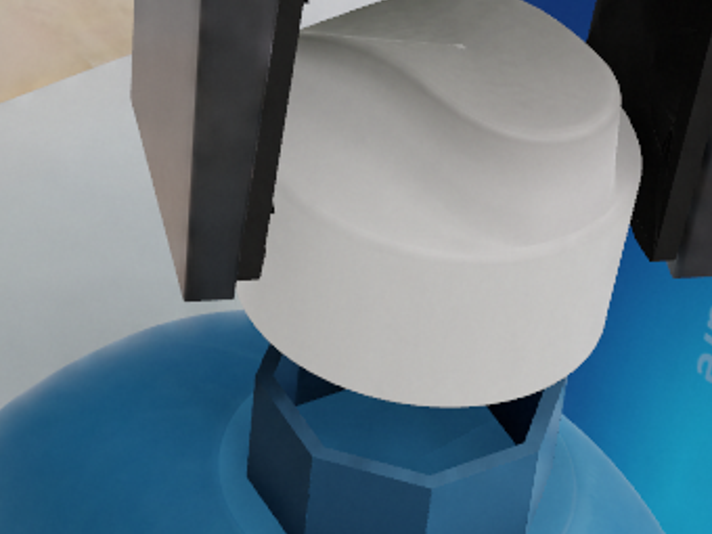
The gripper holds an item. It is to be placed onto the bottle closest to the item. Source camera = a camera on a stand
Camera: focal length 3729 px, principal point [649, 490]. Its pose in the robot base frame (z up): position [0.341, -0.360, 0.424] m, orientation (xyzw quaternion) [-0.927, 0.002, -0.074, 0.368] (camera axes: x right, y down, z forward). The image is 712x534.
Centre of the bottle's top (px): [413, 372]
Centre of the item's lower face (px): [421, 283]
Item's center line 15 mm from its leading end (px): [445, 140]
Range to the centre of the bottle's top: 31.6 cm
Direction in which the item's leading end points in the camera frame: [-0.17, 0.74, 0.66]
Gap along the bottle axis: 8 mm
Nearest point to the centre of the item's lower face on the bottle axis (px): [421, 306]
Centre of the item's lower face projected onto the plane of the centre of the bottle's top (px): [412, 349]
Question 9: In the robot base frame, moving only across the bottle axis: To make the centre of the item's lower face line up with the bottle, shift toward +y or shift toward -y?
-y
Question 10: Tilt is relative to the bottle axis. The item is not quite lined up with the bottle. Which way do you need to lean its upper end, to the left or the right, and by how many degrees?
To the left, 2°
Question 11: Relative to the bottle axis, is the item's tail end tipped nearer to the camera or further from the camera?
Further
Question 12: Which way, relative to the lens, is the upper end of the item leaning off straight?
Away from the lens
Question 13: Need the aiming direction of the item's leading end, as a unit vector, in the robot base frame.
[-0.04, -0.08, -1.00]
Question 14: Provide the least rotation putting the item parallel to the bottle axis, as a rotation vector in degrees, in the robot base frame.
[5, -2, 0]
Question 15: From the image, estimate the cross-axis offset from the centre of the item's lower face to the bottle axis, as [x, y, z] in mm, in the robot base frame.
[0.0, -2.8, 0.0]
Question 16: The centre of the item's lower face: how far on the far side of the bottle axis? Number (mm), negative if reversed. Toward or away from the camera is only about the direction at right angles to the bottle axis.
+3
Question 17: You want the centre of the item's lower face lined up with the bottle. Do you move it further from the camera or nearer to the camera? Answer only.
Nearer
